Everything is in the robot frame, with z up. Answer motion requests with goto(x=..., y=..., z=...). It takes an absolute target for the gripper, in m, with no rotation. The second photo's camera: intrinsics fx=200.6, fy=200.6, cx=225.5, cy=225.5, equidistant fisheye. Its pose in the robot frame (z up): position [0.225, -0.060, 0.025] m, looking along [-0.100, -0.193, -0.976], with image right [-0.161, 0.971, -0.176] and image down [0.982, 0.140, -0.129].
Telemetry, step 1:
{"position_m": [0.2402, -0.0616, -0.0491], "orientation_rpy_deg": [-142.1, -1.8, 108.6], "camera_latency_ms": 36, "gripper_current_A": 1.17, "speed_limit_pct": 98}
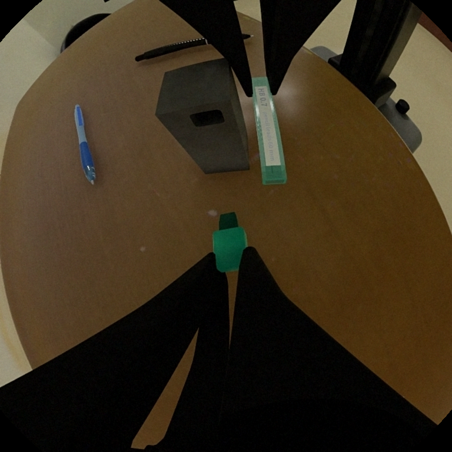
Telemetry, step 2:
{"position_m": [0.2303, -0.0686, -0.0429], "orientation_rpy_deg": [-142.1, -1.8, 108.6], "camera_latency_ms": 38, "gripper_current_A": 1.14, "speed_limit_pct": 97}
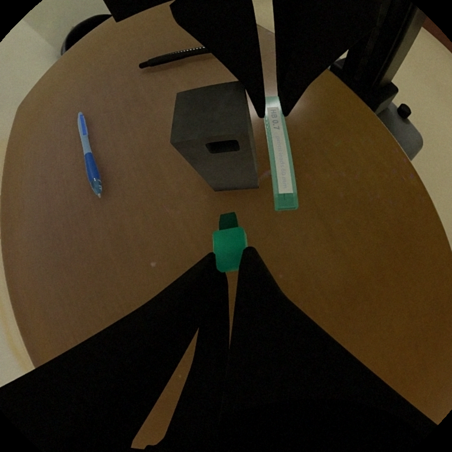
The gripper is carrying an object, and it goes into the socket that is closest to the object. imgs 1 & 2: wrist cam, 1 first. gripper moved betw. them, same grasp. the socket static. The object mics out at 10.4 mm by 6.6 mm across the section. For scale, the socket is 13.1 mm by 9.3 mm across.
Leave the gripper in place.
goto(x=0.2303, y=-0.0686, z=-0.0429)

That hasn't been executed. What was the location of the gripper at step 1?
[0.2402, -0.0616, -0.0491]

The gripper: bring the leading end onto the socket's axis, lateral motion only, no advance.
goto(x=0.2307, y=-0.0706, z=-0.0458)
